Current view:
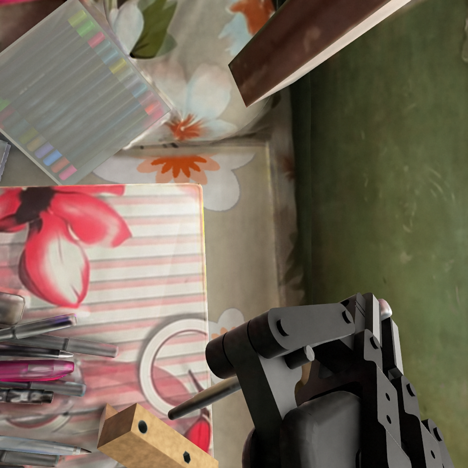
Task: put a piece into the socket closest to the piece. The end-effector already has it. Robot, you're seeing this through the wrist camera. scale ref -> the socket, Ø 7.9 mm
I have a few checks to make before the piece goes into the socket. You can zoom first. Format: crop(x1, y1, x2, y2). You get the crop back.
crop(100, 358, 210, 468)
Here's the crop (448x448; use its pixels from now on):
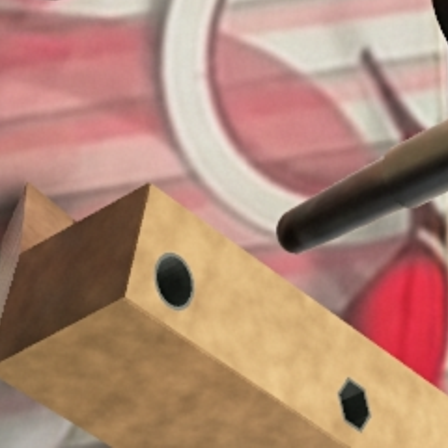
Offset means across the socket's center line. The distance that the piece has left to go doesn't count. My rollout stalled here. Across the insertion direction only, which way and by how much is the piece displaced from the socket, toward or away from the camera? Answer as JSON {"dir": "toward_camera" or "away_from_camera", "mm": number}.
{"dir": "toward_camera", "mm": 3}
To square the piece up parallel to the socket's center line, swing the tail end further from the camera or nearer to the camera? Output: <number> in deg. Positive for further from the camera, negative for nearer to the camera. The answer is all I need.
+7
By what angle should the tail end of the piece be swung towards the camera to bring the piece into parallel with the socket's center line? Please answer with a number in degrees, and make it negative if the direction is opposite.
-7
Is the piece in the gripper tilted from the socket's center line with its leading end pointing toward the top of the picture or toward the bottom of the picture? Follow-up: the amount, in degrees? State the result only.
Up, 1°
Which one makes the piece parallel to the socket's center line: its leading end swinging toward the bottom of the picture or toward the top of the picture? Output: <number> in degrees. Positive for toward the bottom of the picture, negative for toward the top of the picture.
+1
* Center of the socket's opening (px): (174, 281)
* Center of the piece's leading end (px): (288, 235)
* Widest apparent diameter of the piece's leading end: 44 px
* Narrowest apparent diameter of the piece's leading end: 30 px
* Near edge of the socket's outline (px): (159, 289)
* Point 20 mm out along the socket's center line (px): (264, 234)
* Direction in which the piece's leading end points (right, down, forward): [-0.75, 0.53, 0.40]
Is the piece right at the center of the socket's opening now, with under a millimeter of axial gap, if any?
No
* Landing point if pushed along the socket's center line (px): (168, 297)
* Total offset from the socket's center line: 3 mm
